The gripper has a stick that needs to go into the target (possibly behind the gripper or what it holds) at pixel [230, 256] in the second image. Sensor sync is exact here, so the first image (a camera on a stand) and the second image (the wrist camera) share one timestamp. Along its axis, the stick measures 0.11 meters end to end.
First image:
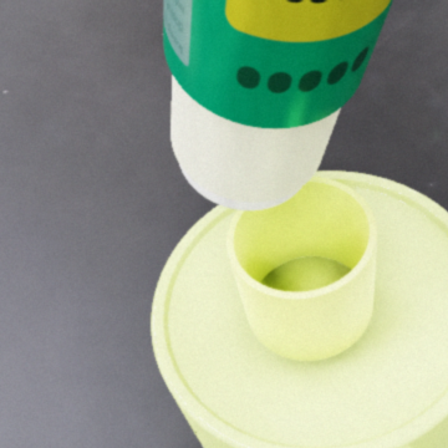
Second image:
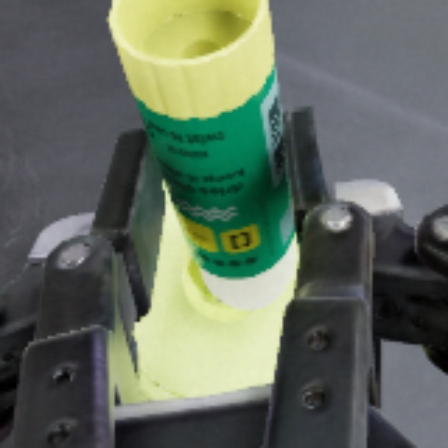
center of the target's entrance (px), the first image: (300, 234)
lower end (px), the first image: (244, 154)

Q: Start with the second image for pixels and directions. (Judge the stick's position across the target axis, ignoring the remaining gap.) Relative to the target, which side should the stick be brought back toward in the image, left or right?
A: Left

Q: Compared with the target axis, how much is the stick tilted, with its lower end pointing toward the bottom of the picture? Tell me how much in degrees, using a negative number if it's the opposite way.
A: +13

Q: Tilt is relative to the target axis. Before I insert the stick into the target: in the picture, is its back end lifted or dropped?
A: Lifted
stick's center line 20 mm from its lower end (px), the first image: (260, 71)
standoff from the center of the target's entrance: 20 mm
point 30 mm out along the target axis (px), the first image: (286, 122)
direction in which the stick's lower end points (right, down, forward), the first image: [-0.08, 0.34, 0.94]
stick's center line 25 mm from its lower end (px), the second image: (240, 225)
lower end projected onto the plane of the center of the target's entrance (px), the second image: (246, 282)

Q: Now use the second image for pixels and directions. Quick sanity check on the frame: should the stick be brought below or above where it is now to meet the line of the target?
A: Above

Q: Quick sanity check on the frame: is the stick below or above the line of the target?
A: Below
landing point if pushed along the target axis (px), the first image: (258, 223)
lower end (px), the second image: (250, 268)

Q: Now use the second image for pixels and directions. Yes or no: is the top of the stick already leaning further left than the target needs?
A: yes

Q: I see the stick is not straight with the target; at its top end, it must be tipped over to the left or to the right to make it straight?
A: It must be tipped to the right.
